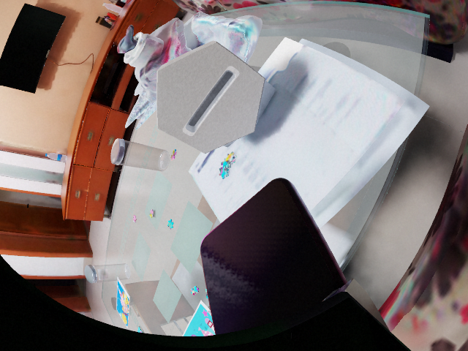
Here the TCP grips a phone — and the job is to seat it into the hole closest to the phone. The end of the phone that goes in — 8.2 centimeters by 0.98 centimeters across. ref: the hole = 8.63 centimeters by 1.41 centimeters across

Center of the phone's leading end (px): (239, 211)
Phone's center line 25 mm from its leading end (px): (248, 242)
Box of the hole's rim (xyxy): [184, 68, 237, 133]
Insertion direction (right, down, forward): [-0.18, -0.60, 0.78]
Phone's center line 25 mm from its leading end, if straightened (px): (247, 241)
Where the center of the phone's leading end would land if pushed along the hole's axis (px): (216, 124)
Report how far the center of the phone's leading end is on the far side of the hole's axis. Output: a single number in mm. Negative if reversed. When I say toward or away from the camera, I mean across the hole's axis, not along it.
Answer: 30.1
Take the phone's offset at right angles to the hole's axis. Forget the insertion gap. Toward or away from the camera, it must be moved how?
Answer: Toward the camera
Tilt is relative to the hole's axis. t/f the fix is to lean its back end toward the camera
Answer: true
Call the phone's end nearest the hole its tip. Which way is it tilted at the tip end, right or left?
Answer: left
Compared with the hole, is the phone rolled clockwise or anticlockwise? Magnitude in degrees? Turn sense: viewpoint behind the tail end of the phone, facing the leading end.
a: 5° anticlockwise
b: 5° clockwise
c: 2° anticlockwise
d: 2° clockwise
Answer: b
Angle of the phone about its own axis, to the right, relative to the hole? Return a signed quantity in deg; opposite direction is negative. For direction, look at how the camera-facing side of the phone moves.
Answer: 5
